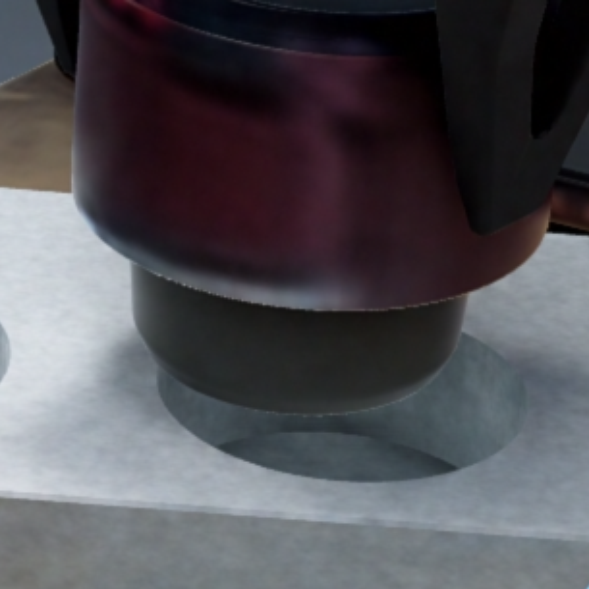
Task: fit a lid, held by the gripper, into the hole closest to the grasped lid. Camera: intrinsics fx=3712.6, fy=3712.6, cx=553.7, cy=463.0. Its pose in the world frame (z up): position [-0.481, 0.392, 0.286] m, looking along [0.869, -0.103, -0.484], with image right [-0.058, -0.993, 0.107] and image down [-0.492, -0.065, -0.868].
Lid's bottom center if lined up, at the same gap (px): (345, 368)
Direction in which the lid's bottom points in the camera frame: [-0.10, 0.86, 0.50]
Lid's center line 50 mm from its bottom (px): (318, 29)

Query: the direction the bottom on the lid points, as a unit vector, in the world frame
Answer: [0.01, -0.01, -1.00]
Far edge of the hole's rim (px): (349, 302)

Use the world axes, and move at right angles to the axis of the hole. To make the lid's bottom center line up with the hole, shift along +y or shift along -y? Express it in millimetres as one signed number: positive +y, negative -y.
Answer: -7

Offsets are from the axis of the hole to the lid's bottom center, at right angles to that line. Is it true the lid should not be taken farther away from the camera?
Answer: Yes

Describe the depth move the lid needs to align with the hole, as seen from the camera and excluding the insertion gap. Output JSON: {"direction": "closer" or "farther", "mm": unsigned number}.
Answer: {"direction": "closer", "mm": 7}

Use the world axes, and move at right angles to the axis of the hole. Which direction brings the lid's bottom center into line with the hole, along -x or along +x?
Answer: -x

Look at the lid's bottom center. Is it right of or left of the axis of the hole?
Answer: Left

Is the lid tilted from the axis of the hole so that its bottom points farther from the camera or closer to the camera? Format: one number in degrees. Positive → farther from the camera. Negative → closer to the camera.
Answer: +1

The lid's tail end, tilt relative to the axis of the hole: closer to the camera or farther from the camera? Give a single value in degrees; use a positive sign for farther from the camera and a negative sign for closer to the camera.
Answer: -1
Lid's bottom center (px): (295, 342)
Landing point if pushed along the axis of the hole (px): (293, 361)
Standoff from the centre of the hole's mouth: 3 mm
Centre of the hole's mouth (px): (343, 387)

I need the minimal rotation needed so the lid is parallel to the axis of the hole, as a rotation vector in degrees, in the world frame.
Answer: [1, 1, 0]
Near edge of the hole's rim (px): (336, 480)
